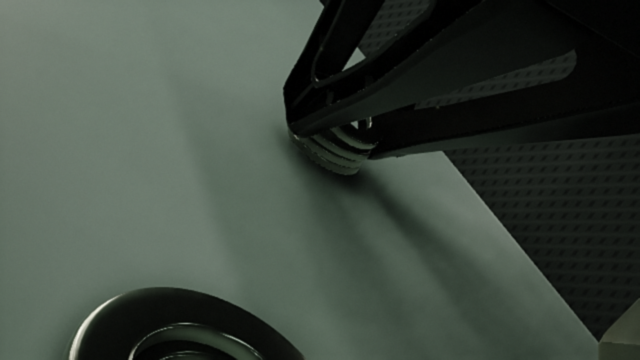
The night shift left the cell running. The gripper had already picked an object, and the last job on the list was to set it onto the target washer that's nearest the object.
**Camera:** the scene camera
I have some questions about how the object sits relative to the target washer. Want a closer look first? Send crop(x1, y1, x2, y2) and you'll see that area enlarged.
crop(270, 80, 410, 220)
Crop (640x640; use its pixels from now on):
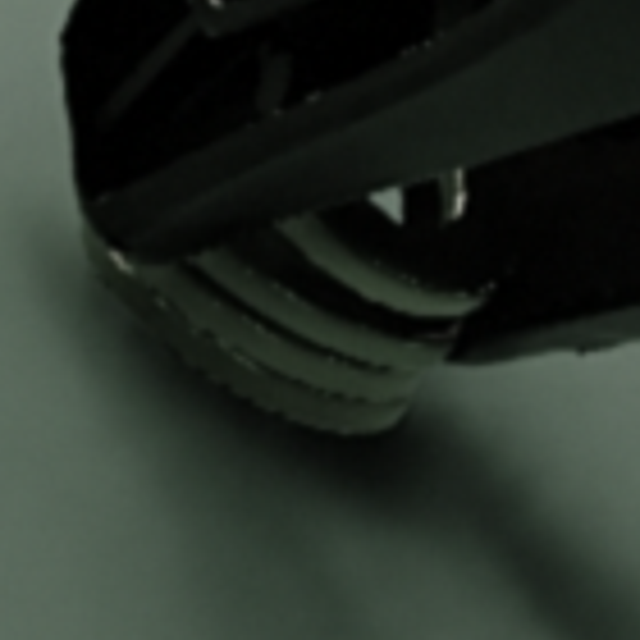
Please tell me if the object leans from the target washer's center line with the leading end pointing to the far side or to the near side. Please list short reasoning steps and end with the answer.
If it were straight, the object would be seen about 72° from end-on
It's seen about 57° from end-on
Its back end leans 72 - 57 = 15° to the near side, so its leading end points to the far side
=> far side
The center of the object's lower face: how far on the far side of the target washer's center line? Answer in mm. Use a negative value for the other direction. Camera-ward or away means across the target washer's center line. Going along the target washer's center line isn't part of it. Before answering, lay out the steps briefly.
Leading end at (358, 156), target washer at (306, 222)
Gap along the axis ≈ 4.7 mm
Pushed straight on, it lands at (310, 229)
Its miss has a component of 3.4 px to the near side
Scale that way ≈ 6.43 px/mm
Offset = 3.4 / 6.43 = 0.5 mm
=> -0.5
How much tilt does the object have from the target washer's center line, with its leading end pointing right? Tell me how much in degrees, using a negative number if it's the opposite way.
-12
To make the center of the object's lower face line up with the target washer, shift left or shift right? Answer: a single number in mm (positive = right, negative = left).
-0.4
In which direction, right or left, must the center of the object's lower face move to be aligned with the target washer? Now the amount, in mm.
left, 0.4 mm
